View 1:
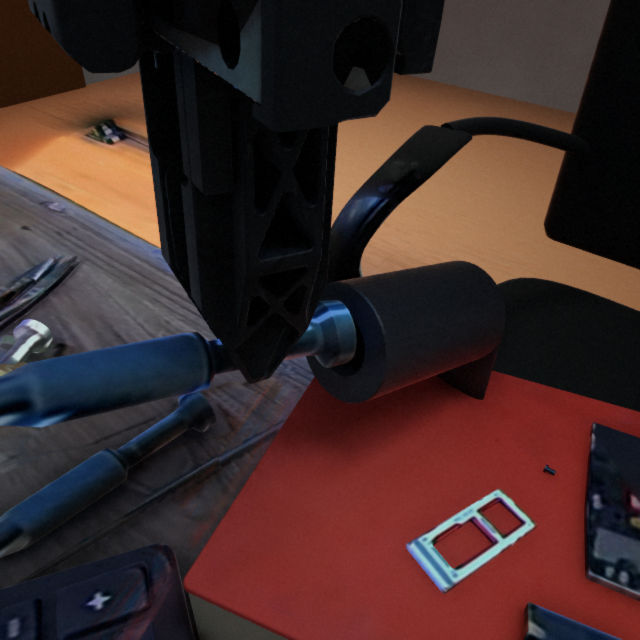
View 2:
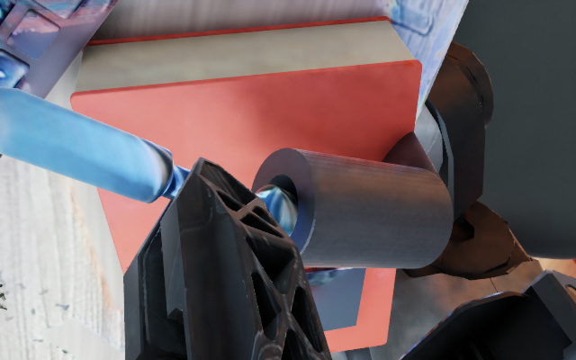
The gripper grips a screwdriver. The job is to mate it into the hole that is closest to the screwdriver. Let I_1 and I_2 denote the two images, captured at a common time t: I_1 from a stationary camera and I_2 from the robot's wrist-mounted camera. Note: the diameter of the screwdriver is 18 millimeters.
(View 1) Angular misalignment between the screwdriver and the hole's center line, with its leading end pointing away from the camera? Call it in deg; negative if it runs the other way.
-14.1
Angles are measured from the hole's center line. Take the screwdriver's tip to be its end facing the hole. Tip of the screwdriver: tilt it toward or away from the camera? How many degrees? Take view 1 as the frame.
Away, 14.1°
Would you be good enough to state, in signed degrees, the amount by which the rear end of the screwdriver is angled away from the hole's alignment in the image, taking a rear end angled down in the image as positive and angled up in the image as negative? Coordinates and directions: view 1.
-2.6°
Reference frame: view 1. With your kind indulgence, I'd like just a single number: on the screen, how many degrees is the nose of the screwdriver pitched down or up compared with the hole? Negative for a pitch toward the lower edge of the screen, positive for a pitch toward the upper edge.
-2.6°
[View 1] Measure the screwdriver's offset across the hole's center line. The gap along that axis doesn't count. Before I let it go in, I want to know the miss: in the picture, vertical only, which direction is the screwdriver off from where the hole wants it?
Up
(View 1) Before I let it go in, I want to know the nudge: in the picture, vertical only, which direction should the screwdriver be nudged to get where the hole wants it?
Down
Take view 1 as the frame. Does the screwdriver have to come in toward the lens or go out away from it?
out
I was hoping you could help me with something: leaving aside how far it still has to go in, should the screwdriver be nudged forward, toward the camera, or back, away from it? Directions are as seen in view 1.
back
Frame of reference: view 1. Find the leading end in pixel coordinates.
(340, 331)
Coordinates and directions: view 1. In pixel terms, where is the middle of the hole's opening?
(340, 343)
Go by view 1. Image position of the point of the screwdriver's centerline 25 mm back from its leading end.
(253, 348)
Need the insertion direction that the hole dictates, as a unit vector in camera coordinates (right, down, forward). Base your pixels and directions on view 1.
[0.75, -0.17, 0.64]
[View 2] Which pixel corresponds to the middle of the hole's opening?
(279, 206)
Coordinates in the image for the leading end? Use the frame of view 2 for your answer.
(277, 220)
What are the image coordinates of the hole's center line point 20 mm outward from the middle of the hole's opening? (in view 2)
(217, 201)
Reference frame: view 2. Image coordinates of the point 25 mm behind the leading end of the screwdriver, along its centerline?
(203, 192)
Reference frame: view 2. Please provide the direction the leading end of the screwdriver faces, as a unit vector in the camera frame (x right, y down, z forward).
[0.74, 0.33, 0.58]
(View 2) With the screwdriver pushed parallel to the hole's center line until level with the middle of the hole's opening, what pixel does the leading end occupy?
(284, 221)
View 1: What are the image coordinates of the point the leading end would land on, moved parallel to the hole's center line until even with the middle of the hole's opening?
(346, 329)
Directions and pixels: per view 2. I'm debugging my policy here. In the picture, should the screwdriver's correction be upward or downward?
Upward
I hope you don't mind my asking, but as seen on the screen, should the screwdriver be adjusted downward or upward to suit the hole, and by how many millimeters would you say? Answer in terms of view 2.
Upward, 4 mm
